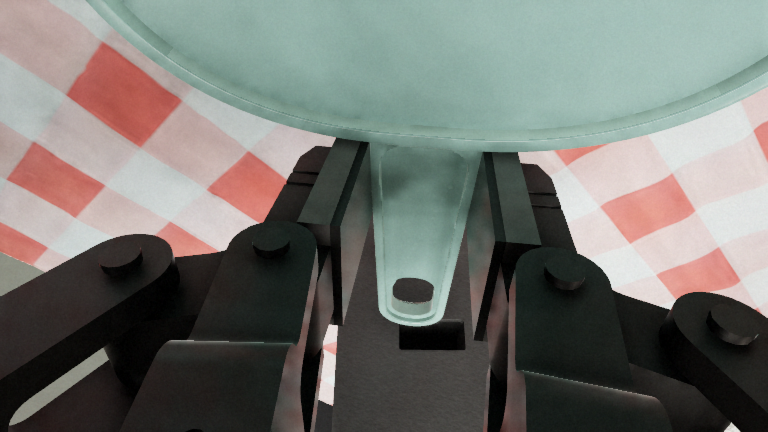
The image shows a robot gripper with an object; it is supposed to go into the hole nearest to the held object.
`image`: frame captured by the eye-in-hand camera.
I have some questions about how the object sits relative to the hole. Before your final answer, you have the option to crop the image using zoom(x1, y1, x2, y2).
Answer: zoom(250, 90, 520, 360)
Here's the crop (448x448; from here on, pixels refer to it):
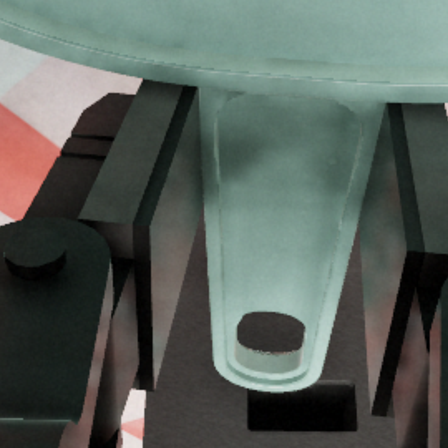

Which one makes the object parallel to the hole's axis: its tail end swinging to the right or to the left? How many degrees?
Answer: left, 1°

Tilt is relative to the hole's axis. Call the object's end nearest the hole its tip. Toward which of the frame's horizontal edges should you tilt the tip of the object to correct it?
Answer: Toward the top edge

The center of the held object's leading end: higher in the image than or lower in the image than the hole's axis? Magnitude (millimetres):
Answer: higher, 1 mm

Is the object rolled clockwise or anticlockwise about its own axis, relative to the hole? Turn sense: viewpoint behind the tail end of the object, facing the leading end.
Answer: clockwise

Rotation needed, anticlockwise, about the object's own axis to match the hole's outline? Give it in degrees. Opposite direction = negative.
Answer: +6
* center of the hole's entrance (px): (301, 405)
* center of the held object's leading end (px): (266, 374)
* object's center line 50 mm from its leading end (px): (280, 213)
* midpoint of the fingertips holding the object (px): (285, 161)
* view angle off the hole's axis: 14°
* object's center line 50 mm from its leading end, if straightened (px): (279, 276)
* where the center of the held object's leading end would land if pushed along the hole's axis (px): (262, 402)
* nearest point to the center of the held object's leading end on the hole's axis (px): (310, 377)
